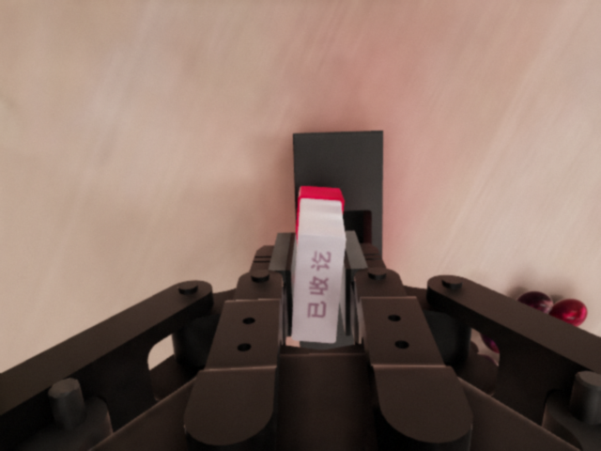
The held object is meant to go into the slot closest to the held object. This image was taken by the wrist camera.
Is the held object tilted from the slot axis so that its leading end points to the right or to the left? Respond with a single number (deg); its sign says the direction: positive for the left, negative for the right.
0

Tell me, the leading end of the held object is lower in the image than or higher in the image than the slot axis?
Higher

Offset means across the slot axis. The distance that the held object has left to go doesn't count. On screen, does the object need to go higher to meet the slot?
No

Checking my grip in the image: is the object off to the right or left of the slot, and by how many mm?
Left, 15.0 mm

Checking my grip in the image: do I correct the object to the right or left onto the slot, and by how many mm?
Right, 15.0 mm

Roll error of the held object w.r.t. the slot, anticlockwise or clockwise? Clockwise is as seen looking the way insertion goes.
Clockwise

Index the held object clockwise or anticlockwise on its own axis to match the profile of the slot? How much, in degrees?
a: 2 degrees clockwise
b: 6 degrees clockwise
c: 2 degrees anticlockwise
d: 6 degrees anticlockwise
d

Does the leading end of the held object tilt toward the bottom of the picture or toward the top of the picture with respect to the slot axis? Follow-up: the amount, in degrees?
5 degrees up

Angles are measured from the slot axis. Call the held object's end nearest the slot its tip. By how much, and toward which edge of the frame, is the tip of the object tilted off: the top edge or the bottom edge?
5° toward the top edge

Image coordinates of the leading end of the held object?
[316, 229]

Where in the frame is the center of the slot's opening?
[349, 254]

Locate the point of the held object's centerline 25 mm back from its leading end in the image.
[316, 247]

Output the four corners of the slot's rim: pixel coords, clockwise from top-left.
[326, 211], [371, 210], [371, 296], [328, 297]

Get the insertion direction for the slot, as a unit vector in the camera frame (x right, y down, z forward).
[0.02, -0.19, 0.98]

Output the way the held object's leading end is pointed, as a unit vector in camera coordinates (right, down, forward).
[0.03, -0.27, 0.96]

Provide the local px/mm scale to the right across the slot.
2.2

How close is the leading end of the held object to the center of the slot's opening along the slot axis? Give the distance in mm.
3.4 mm

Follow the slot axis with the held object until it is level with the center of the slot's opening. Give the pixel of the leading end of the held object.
[316, 228]

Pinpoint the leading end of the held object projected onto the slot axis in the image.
[350, 256]
